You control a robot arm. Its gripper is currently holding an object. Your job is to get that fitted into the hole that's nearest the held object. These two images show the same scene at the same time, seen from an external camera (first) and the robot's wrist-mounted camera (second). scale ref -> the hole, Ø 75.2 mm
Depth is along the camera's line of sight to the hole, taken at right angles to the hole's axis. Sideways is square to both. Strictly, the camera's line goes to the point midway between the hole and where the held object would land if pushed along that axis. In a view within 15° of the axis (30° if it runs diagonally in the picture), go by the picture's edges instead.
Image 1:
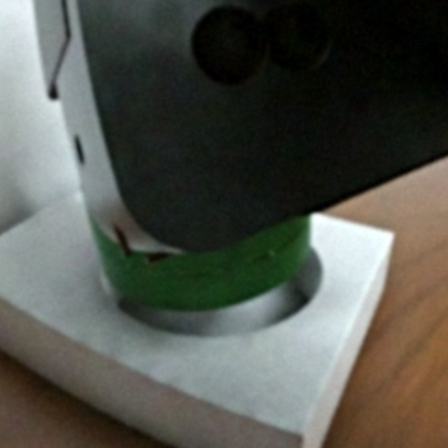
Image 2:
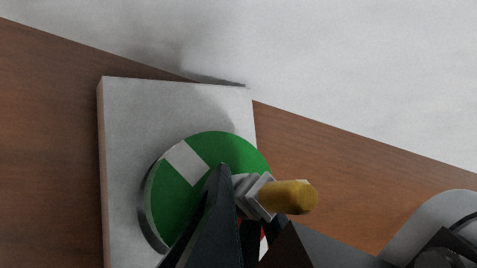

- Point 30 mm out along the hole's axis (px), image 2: (218, 203)
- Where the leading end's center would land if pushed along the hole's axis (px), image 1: (204, 256)
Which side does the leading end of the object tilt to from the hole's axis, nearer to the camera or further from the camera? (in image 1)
Further
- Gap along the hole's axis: 8.2 mm
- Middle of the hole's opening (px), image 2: (196, 201)
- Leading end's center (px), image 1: (203, 234)
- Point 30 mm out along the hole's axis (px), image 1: (212, 176)
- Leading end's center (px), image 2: (203, 195)
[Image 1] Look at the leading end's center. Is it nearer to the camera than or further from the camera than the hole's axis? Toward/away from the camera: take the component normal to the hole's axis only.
Further
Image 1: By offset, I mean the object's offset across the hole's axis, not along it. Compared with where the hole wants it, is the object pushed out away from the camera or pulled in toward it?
Pushed out
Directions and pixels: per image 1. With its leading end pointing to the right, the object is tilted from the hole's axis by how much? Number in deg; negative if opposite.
5
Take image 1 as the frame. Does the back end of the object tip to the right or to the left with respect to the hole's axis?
Left
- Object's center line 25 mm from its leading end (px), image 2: (217, 195)
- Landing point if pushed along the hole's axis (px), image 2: (197, 195)
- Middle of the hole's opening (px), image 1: (212, 261)
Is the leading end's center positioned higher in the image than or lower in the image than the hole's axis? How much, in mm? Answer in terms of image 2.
4.0 mm higher
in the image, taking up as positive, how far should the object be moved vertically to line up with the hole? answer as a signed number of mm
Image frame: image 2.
-4.0 mm
